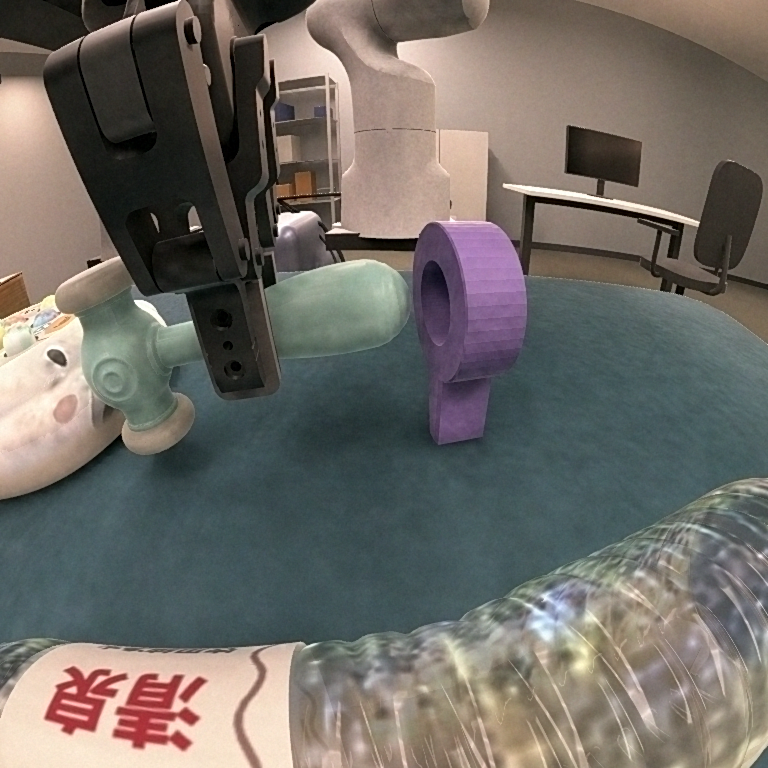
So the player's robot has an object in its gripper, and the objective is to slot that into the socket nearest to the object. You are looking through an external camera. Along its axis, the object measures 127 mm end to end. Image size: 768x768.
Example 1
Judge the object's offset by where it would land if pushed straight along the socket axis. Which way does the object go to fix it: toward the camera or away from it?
Away from the camera, 2.9 mm.
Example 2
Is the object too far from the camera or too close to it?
Too close to the camera, by 2.9 mm.
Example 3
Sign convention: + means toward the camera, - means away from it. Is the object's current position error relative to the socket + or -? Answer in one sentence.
The error is +.
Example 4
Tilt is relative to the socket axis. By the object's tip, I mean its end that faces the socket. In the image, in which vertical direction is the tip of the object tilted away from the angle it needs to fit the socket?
Up
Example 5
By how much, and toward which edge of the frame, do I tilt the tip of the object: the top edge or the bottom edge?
5° toward the bottom edge
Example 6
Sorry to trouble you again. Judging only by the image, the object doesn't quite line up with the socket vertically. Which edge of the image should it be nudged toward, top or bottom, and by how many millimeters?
Bottom, 3.3 mm
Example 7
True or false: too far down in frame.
False
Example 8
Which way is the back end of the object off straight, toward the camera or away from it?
Away from the camera, by 4°.
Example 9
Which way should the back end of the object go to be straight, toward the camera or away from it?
Toward the camera, by 4°.
